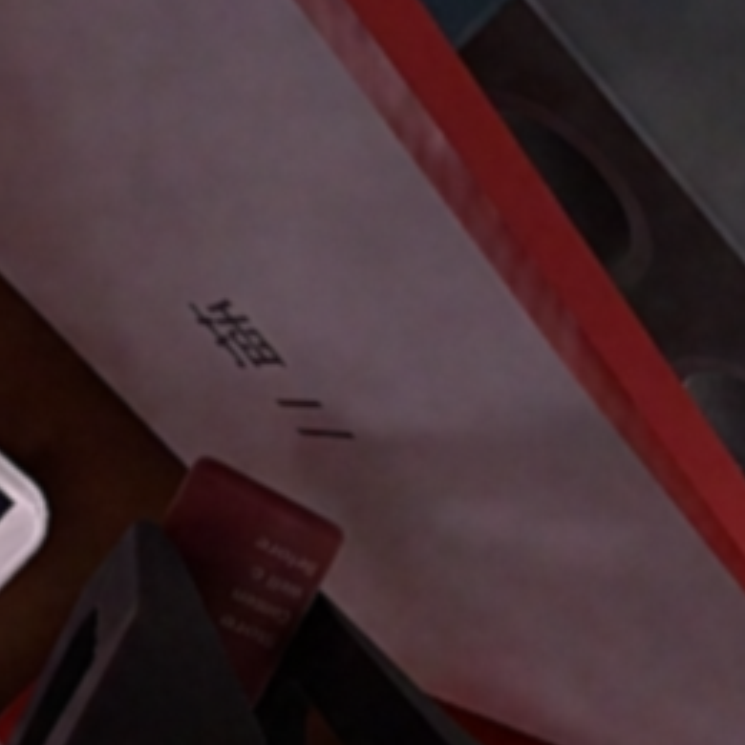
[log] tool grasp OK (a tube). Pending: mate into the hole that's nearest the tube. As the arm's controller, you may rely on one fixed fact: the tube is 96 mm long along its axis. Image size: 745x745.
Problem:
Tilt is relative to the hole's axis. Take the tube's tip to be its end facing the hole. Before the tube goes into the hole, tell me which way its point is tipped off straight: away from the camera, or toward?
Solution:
Toward
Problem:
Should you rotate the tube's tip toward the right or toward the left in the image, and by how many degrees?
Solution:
Toward the right, 14°
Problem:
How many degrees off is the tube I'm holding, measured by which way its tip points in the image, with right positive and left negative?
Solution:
-14°
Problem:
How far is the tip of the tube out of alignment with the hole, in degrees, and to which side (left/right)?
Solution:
14 degrees, left
